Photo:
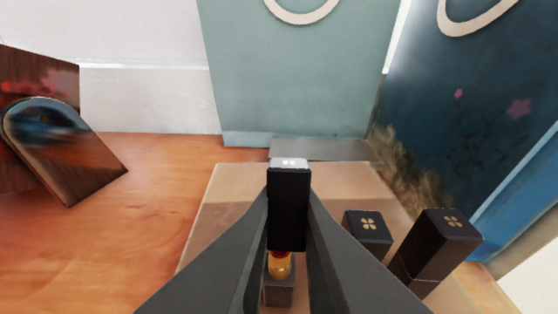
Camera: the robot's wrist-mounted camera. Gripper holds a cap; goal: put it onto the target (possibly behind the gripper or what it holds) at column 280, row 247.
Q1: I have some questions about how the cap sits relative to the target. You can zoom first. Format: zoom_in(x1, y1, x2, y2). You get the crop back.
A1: zoom_in(240, 130, 370, 260)
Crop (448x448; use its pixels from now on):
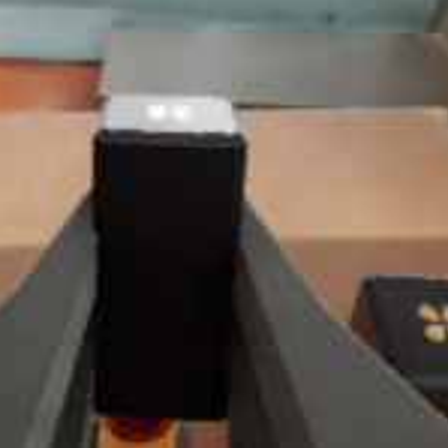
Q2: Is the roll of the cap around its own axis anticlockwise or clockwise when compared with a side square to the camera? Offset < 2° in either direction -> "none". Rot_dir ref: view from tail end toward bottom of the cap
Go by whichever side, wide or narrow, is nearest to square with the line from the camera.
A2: none
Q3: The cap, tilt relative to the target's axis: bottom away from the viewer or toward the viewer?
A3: Toward
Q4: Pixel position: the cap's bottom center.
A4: (159, 372)
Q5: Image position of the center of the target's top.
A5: (139, 405)
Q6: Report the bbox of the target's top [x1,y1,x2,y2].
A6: [100, 370, 178, 444]
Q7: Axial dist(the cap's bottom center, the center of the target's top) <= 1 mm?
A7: No
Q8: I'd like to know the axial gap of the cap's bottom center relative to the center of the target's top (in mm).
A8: 9.5
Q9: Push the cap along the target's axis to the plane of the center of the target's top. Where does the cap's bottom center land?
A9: (158, 405)
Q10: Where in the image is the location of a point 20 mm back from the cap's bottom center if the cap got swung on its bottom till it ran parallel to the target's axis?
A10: (164, 290)
